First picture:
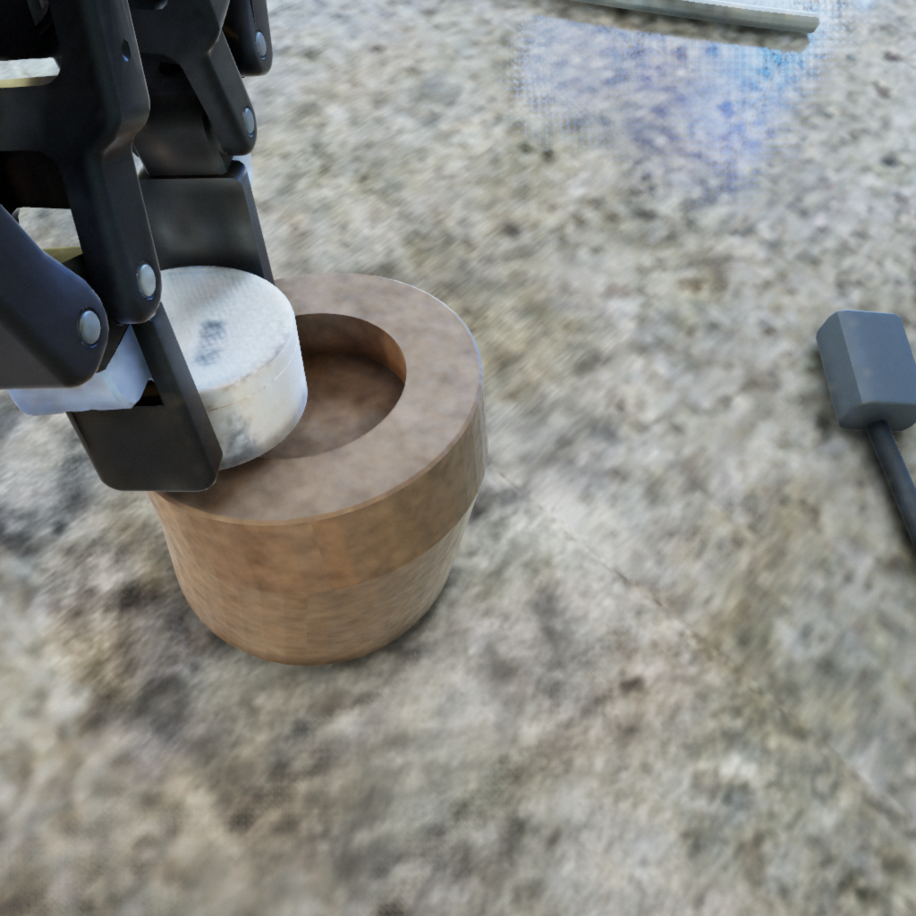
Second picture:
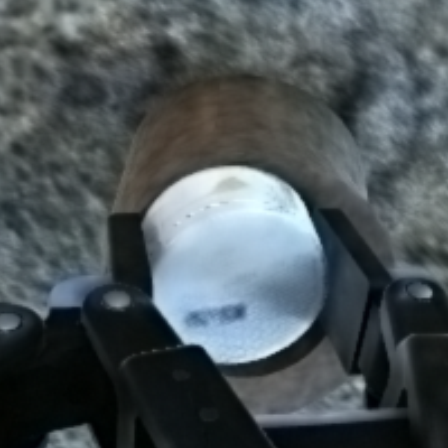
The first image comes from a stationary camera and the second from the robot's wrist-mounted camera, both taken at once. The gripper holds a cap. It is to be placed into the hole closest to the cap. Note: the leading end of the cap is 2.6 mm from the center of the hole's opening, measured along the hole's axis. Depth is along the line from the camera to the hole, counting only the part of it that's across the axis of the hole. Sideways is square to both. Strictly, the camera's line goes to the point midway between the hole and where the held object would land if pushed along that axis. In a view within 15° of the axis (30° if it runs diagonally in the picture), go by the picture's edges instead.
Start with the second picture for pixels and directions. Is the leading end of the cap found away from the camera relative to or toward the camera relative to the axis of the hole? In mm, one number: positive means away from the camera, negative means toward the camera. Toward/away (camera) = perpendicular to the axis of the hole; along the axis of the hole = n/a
-19.5

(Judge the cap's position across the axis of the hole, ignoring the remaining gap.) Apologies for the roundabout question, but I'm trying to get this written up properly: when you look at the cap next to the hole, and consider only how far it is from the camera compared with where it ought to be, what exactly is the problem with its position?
It's too close to the camera

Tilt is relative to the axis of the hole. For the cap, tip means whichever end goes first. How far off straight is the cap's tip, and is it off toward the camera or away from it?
6°, toward the camera

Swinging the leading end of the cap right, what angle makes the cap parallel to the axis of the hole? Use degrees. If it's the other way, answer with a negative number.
0
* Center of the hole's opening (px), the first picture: [301, 380]
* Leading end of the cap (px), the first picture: [204, 400]
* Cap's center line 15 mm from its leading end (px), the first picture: [190, 341]
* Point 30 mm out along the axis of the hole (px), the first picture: [268, 259]
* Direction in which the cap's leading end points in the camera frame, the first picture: [-0.03, 0.69, 0.72]
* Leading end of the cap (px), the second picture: [225, 245]
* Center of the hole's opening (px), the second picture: [253, 305]
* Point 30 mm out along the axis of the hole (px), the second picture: [274, 379]
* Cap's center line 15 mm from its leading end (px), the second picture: [235, 283]
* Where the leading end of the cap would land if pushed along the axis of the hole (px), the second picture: [223, 240]
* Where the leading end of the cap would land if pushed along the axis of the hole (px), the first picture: [208, 409]

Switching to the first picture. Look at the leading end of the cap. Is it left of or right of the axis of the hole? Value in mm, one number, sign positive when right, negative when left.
-19.7

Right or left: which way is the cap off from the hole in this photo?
It's off to the left.
